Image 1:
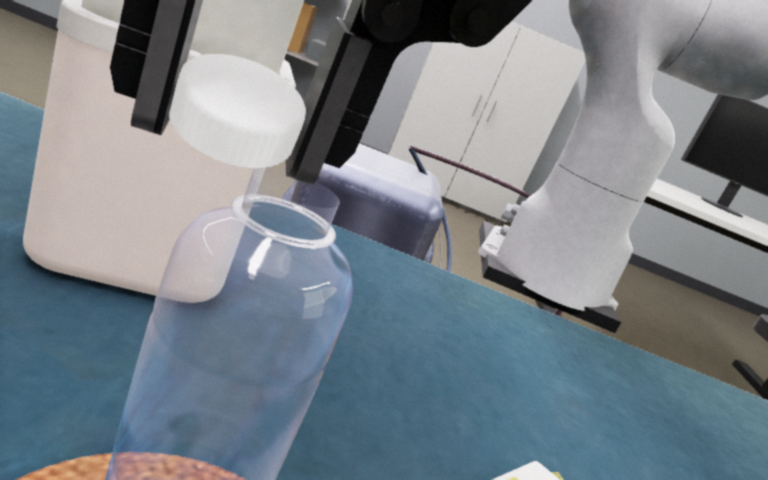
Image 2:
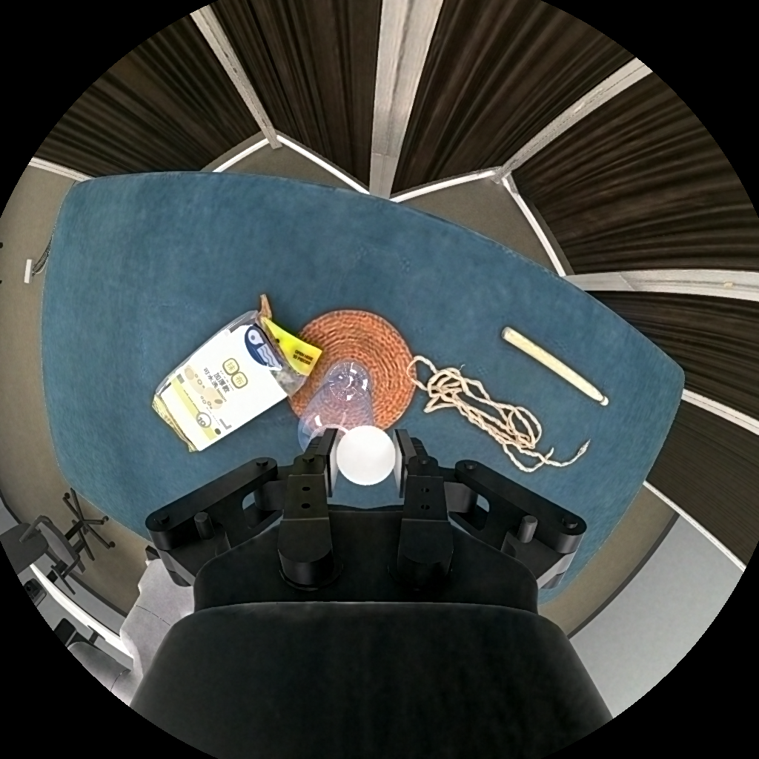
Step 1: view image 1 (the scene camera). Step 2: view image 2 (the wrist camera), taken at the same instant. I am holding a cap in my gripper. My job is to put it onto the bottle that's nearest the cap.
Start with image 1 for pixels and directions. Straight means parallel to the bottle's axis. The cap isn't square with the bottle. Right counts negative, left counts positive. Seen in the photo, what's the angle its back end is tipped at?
-2°

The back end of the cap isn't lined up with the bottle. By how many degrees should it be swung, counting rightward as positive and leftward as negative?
-2°

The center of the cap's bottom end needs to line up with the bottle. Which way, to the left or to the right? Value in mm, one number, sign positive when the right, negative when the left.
20.3

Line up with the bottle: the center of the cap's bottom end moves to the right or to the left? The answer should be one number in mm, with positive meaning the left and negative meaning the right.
-20.3

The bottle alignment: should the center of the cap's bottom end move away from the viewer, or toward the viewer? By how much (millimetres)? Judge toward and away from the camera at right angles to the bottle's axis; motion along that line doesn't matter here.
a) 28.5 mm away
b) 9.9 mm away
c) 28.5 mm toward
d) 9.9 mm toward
b

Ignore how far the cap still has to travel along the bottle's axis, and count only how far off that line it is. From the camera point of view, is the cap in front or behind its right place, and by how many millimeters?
In front, 9.9 mm

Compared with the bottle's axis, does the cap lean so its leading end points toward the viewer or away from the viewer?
away

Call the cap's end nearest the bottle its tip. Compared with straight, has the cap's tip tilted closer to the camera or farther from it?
Farther from the camera.
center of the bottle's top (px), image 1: (285, 217)
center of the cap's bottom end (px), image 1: (233, 125)
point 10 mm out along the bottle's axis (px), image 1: (297, 186)
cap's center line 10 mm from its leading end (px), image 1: (244, 93)
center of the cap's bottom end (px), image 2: (366, 453)
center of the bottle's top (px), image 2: (332, 446)
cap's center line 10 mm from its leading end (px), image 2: (366, 456)
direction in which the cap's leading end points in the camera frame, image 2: [-0.04, 0.10, 0.99]
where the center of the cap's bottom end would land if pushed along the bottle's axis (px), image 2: (366, 435)
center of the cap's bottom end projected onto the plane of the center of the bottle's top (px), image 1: (208, 206)
